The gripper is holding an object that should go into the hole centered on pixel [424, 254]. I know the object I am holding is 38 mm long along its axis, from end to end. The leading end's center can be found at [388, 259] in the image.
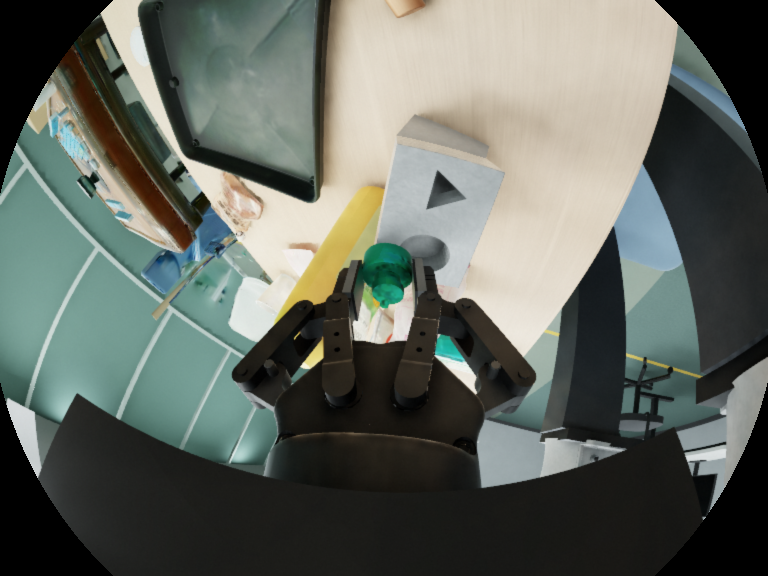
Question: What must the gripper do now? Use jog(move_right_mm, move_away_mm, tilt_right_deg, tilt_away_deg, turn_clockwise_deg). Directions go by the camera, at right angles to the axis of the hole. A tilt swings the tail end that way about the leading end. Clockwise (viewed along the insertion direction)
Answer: jog(27.0, 3.5, 0, -3, 0)
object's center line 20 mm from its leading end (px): [388, 277]
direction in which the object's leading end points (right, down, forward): [0.02, -0.67, 0.74]
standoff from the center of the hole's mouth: 8.8 mm
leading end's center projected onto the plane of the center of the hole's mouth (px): [388, 253]
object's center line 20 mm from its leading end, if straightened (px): [387, 276]
